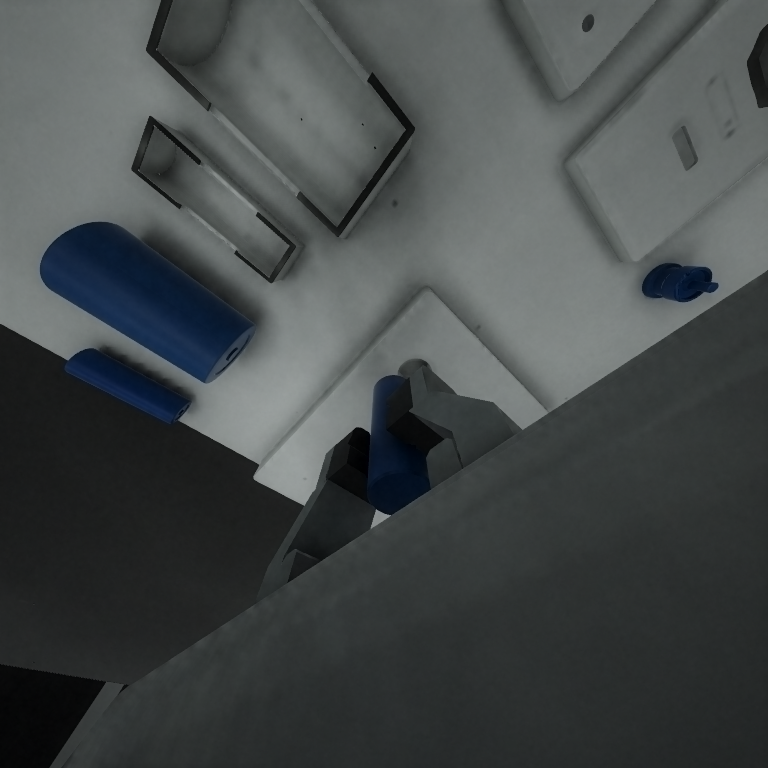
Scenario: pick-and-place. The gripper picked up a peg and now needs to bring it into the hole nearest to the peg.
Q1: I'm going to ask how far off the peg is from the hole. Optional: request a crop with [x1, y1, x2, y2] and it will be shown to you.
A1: [270, 290, 520, 540]
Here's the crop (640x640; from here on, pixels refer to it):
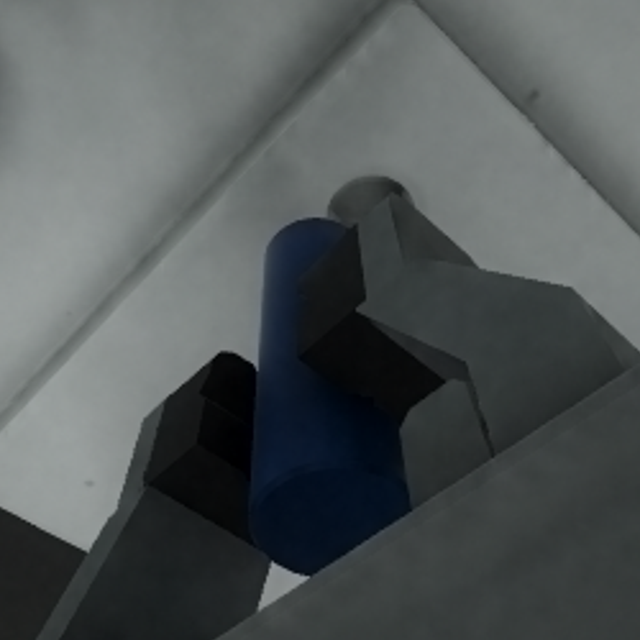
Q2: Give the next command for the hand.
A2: Shift the peg 10.9 mm right and 4.5 mm to the far side. Then guide it straight in.
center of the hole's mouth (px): (371, 217)
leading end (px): (314, 261)
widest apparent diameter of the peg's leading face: 101 px
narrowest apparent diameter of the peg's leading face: 87 px
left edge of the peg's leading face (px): (264, 269)
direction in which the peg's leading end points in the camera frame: [-0.01, -0.47, 0.88]
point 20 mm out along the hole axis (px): (384, 271)
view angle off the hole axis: 27 deg
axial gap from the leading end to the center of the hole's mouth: 20.9 mm
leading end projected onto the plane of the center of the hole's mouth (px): (310, 205)
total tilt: 0 deg
